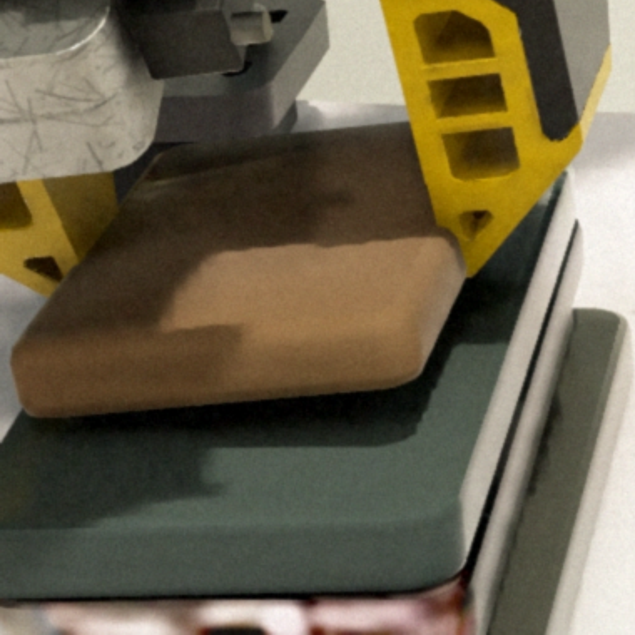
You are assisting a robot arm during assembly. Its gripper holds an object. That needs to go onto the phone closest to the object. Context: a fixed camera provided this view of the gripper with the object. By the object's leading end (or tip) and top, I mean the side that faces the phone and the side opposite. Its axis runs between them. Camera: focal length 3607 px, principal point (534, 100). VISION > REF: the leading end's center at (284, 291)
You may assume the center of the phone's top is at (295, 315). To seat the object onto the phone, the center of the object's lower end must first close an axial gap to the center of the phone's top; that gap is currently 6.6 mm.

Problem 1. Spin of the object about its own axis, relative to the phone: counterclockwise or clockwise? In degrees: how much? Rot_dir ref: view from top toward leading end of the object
Clockwise, 1 degree
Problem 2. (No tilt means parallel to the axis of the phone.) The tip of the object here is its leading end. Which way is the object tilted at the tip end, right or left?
Right
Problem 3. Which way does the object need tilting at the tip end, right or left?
Left
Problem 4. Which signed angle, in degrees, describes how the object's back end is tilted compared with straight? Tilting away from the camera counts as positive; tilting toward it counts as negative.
+2°
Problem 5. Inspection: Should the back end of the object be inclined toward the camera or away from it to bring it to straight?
The back end should be inclined 2° toward the camera.
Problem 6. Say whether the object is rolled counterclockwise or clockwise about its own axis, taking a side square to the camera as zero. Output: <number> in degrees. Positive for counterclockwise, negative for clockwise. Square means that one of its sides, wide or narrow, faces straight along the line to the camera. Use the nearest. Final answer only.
-17
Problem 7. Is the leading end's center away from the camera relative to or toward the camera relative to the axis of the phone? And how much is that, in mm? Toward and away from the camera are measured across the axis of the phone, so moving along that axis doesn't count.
Toward, 6.0 mm
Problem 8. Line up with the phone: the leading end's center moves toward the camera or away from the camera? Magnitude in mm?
Away, 6.0 mm
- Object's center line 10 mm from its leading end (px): (272, 233)
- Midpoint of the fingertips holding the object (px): (287, 284)
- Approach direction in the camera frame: [0.07, 0.94, 0.32]
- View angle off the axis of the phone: 68 degrees
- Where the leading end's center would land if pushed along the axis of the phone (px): (288, 330)
